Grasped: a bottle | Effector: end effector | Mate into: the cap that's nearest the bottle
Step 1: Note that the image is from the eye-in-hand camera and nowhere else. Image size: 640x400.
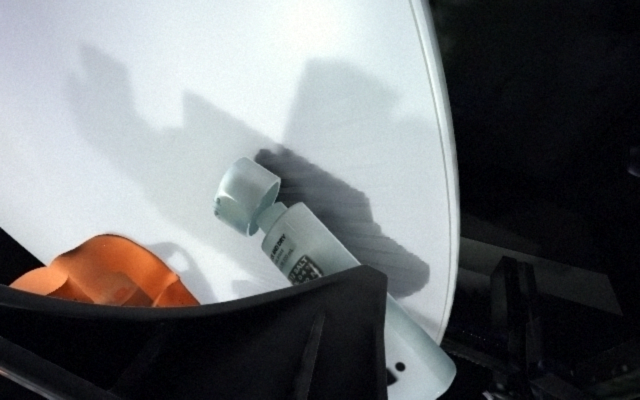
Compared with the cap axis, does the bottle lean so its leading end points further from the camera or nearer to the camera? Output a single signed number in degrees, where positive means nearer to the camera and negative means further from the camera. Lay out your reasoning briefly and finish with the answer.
If it were straight, the bottle would be seen about 80° from end-on
It's seen about 68° from end-on
Its rear end leans 80 - 68 = 12° nearer to the camera, so its leading end points further from the camera
Answer: -12
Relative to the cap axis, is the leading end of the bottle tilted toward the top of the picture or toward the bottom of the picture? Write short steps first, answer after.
Leading end at [269, 213]
50 mm back along its center line: [331, 282]
If it were straight, that would be at [346, 262]
The difference has a component of 24.0 px toward the bottom of the picture
At about 1.94 px/mm, that's 24.0 / 1.94 = 12.4 mm
Its rear end leans asin(12.4 / 50) = 14° that way, so its leading end points toward the top of the picture
Answer: up
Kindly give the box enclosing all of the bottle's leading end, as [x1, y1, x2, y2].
[256, 201, 282, 225]
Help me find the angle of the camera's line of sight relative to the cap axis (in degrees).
78
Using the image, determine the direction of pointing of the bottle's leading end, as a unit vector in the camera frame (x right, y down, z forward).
[-0.67, -0.68, 0.30]
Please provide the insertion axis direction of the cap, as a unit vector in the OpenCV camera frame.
[-0.84, -0.53, 0.06]
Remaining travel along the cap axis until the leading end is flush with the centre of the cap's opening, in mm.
4.1 mm
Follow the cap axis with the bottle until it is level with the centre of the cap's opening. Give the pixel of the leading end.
[263, 209]
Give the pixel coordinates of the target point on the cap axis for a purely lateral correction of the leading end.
[269, 214]
